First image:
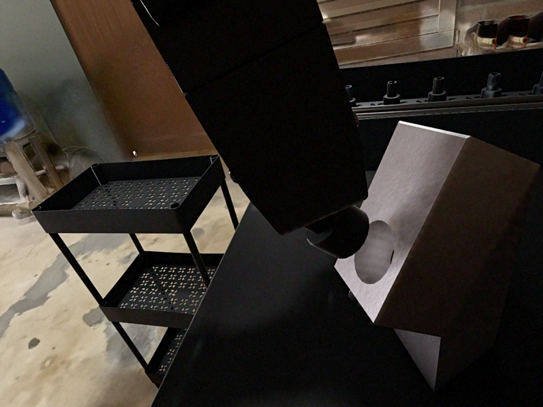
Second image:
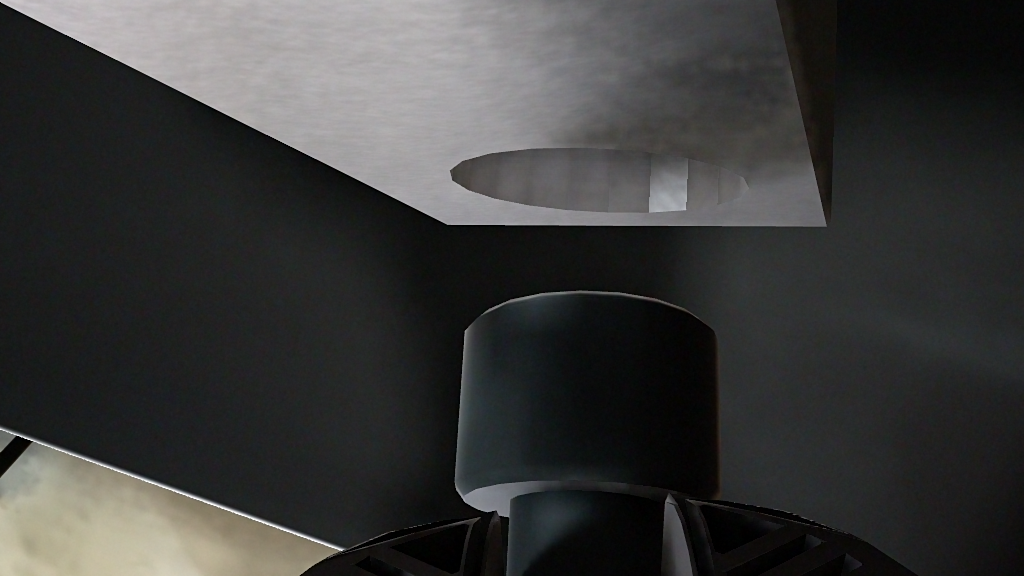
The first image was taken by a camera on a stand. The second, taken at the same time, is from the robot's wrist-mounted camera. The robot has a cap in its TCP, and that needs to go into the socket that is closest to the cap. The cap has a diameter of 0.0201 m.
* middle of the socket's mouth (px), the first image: [372, 251]
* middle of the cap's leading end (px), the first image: [350, 234]
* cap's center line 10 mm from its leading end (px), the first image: [330, 223]
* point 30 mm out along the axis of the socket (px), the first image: [304, 233]
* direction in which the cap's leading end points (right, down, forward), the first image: [0.80, 0.43, 0.41]
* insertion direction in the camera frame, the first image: [0.93, 0.26, 0.28]
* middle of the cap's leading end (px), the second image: [590, 331]
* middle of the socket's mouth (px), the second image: [597, 184]
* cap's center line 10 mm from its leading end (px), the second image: [587, 453]
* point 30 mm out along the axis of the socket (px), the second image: [578, 536]
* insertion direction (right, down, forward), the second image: [0.06, -0.99, 0.11]
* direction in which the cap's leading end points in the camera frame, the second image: [0.05, -0.93, 0.36]
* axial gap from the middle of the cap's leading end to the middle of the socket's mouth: 1.3 cm
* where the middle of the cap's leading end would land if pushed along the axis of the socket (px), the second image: [599, 171]
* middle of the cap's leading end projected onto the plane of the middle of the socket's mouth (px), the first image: [379, 242]
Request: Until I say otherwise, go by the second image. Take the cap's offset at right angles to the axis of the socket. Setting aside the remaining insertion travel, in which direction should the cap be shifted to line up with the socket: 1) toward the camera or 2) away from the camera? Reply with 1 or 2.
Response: 2
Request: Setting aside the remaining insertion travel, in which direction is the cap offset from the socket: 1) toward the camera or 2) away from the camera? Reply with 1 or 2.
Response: 1
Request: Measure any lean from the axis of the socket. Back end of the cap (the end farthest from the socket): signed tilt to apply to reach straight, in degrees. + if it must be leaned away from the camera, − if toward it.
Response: 15°
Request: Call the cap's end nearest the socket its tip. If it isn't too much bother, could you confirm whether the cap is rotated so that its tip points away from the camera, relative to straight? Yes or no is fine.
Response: Yes
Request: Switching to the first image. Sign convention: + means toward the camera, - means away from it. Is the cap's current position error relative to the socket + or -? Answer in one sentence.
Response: The error is +.
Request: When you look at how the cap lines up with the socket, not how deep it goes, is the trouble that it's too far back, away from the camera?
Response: No
